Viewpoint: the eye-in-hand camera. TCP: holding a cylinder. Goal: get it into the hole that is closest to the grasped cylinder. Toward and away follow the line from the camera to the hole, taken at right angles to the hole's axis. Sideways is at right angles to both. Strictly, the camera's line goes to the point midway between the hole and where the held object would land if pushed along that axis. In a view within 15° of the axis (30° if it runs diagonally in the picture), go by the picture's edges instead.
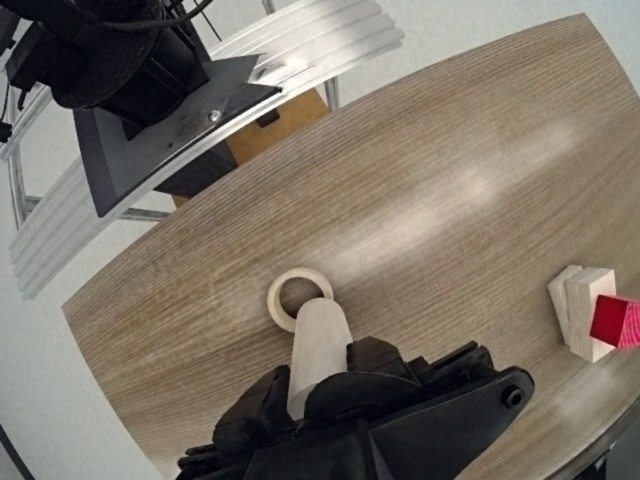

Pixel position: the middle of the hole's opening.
[299, 302]
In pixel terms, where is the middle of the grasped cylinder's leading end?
[320, 320]
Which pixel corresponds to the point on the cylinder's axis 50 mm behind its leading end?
[324, 358]
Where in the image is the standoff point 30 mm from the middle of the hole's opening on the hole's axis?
[289, 315]
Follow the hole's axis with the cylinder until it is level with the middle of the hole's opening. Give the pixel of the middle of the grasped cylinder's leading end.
[321, 319]
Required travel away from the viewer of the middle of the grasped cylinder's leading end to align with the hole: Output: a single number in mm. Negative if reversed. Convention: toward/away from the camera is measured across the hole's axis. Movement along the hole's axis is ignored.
-3.0
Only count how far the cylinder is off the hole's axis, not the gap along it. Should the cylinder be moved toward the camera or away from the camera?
toward the camera
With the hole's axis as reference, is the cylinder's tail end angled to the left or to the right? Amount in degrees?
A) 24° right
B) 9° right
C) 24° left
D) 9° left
B
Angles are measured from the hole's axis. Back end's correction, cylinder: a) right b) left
b
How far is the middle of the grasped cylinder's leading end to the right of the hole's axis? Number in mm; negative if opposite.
16.8
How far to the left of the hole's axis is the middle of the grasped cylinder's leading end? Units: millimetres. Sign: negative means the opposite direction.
-16.8
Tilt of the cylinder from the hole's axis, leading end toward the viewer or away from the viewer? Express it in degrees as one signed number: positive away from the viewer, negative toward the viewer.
-1
